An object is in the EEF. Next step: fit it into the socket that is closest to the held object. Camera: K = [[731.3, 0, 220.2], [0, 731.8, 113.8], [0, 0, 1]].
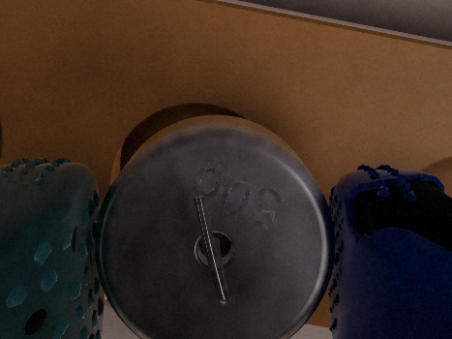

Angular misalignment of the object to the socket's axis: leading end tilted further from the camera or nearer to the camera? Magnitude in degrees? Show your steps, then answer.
If it were straight, the object would be seen about 18° from end-on
It's seen about 13° from end-on
Its rear end leans 18 - 13 = 5° nearer to the camera, so its leading end points further from the camera
Answer: Further, 5 degrees

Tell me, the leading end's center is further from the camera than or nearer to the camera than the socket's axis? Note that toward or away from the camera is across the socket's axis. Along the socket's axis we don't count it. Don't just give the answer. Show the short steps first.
Leading end at (215, 215), socket at (195, 186)
Gap along the axis ≈ 22.4 mm
Pushed straight in, it lands at (213, 168)
Its miss has a component of 18.6 px nearer to the camera
Scale that way ≈ 6.4 px/mm
Offset = 18.6 / 6.4 = 2.9 mm
Answer: Nearer

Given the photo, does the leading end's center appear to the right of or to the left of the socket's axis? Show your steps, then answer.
Leading end at (215, 215), socket at (195, 186)
Gap along the axis ≈ 22.4 mm
Pushed straight in, it lands at (213, 168)
Its miss has a component of 17.8 px to the right
Scale that way ≈ 6.61 px/mm
Offset = 17.8 / 6.61 = 2.7 mm
Answer: Right
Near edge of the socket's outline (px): (196, 102)
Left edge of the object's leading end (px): (113, 214)
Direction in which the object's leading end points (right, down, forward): [0.00, -0.10, 1.00]
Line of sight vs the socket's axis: 16 degrees
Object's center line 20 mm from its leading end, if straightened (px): (217, 283)
